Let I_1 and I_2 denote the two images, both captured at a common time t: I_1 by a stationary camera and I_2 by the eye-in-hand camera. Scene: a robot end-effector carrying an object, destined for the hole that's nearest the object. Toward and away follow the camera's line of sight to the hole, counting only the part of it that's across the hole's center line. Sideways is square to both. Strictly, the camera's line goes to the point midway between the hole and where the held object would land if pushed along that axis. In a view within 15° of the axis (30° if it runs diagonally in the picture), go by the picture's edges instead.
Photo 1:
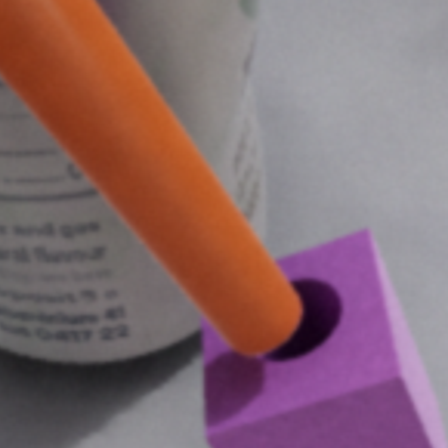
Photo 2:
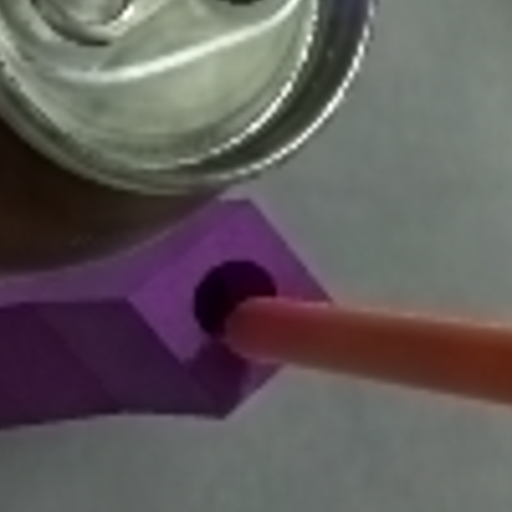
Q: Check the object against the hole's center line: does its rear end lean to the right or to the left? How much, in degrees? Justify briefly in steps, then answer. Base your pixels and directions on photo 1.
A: Leading end at (264, 322)
20 mm back along its center line: (138, 157)
If it were straight, that would be at (162, 150)
The difference has a component of 23.9 px to the left
At about 13.35 px/mm, that's 23.9 / 13.35 = 1.8 mm
Its rear end leans asin(1.8 / 20) = 5° that way, so its leading end points to the right
Answer: Left, 5°
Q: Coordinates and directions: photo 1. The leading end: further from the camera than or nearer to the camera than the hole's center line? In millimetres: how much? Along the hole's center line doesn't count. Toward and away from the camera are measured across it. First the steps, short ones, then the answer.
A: Photo 1: leading end at (264, 322), hole at (291, 318)
Photo 2: leading end at (256, 327), hole at (235, 300)
Let g be the gap along the axis, d the offset away from photo 1's camera, and s the offset to the right in photo 1
s ≈ -2.4 mm
In photo 1 it looks 0.9 mm out along the axis: 0.73 g + 0.68 d + 0.01 s = 0.9
In photo 2 it looks 2.7 mm out along the axis: 0.39 g - 0.78 d + 0.48 s = 2.7
Solving: g = 4.0 mm, d = -2.9 mm
Answer: Nearer, 2.9 mm
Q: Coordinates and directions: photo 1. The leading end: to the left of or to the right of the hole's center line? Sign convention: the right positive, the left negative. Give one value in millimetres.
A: -2.4
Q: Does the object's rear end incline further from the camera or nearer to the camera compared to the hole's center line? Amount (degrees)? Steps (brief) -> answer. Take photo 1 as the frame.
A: If it were straight, the object would be seen about 48° from end-on
It's seen about 51° from end-on
Its rear end leans 51 - 48 = 3° further from the camera, so its leading end points nearer to the camera
Answer: Further, 3°
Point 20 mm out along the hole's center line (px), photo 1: (202, 159)
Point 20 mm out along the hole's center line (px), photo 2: (305, 298)
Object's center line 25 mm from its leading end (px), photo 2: (327, 338)
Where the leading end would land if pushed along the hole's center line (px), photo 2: (243, 327)
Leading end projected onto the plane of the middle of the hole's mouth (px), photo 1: (280, 349)
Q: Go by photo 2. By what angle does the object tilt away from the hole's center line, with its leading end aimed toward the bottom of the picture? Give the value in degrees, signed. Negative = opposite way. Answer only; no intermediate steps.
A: -3
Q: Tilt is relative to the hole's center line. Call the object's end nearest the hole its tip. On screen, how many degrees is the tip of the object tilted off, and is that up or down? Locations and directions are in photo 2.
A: 3°, up
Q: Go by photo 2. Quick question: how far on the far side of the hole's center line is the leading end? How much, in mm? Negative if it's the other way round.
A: 1.3
